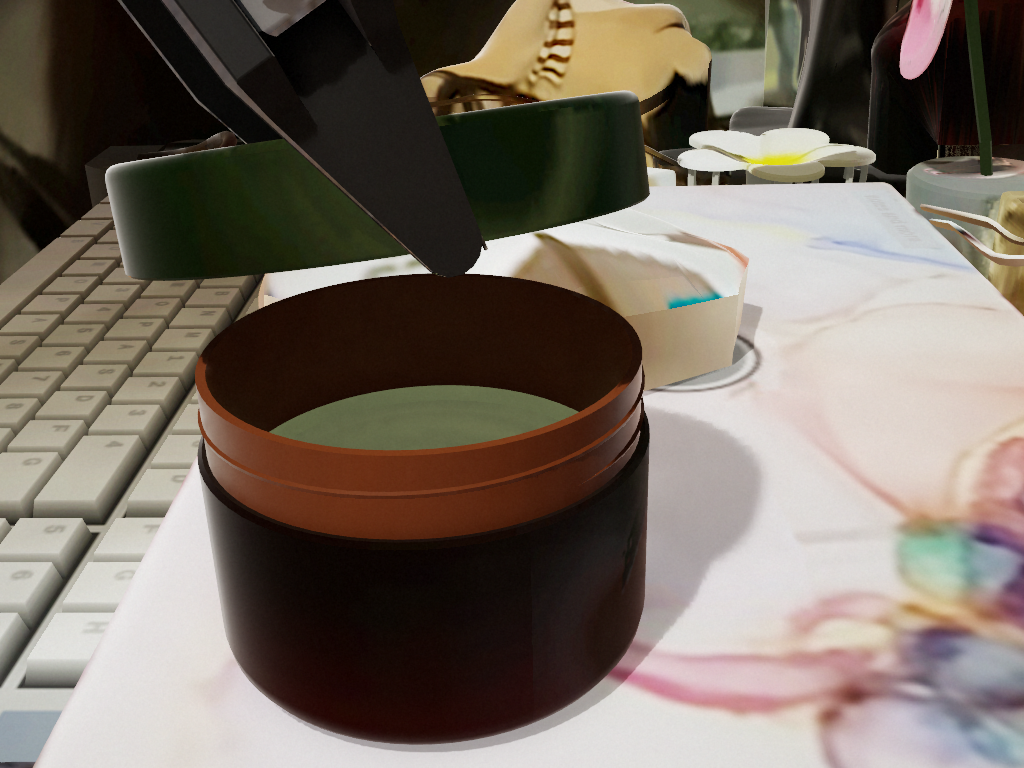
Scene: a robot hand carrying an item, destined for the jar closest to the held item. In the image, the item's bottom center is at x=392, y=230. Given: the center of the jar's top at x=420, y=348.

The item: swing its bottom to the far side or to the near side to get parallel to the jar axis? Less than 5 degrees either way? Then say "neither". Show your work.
If it were straight, the item would be seen about 72° from end-on
It's seen about 85° from end-on
Its tail end leans 85 - 72 = 13° to the far side, so its bottom points to the near side
Answer: far side
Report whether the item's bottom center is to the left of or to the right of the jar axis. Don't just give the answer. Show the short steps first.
Bottom at x=392, y=230, jar at x=420, y=348
Gap along the axis ≈ 20.9 mm
Pushed straight on, it lands at x=400, y=352
Its miss has a component of 20.4 px left
Scale that way ≈ 6.08 px/mm
Offset = 20.4 / 6.08 = 3.4 mm
Answer: left
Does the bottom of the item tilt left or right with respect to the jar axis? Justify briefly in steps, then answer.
Bottom at x=392, y=230
10 mm back along its center line: x=381, y=166
If it were straight, that would be at x=387, y=167
The difference has a component of 6.1 px left
At about 6.52 px/mm, that's 6.1 / 6.52 = 0.9 mm
Its tail end leans asin(0.9 / 10) = 5° that way, so its bottom points right
Answer: right
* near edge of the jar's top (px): x=430, y=455
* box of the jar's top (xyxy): [195, 272, 644, 456]
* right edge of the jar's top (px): x=639, y=334
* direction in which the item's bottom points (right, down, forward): [0.14, 0.96, 0.22]
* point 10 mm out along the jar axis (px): x=417, y=292
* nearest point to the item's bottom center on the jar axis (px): x=413, y=227
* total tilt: 14 degrees
